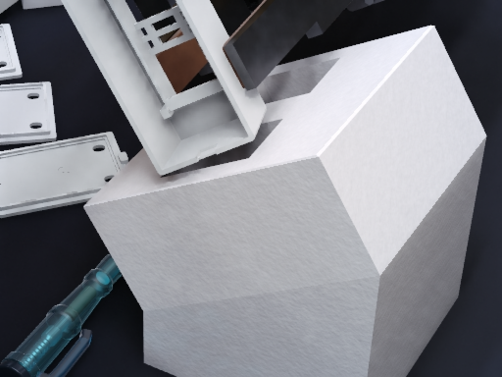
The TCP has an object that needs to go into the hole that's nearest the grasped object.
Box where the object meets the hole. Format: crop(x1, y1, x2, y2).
crop(70, 0, 370, 300)
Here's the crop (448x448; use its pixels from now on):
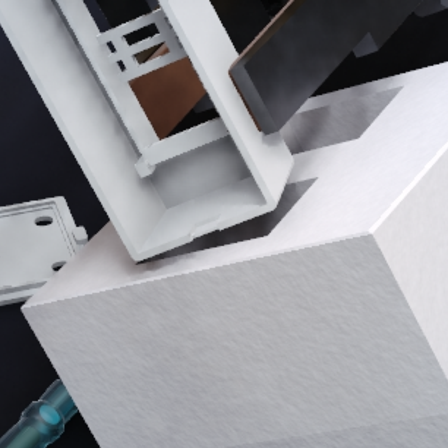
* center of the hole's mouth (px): (228,220)
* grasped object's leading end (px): (219,213)
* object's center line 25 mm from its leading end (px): (165,115)
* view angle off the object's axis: 74°
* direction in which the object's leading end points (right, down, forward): [0.45, 0.83, 0.31]
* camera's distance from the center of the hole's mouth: 55.4 cm
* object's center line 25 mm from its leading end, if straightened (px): (166,115)
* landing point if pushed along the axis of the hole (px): (227,228)
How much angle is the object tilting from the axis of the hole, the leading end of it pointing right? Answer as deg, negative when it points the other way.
0
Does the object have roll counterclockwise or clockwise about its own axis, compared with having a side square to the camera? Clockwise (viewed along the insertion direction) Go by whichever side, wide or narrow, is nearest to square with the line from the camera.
clockwise
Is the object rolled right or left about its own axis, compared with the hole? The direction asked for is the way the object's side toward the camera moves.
right
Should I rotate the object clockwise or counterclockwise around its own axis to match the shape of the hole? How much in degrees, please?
18° clockwise
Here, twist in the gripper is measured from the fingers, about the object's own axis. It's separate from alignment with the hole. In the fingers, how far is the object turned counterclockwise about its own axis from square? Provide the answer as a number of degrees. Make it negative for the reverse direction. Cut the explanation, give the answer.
11
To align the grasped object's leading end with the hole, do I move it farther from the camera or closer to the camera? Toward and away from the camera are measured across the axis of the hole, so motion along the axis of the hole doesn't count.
farther
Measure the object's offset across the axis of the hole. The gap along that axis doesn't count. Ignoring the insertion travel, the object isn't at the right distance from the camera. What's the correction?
Move it farther from the camera.
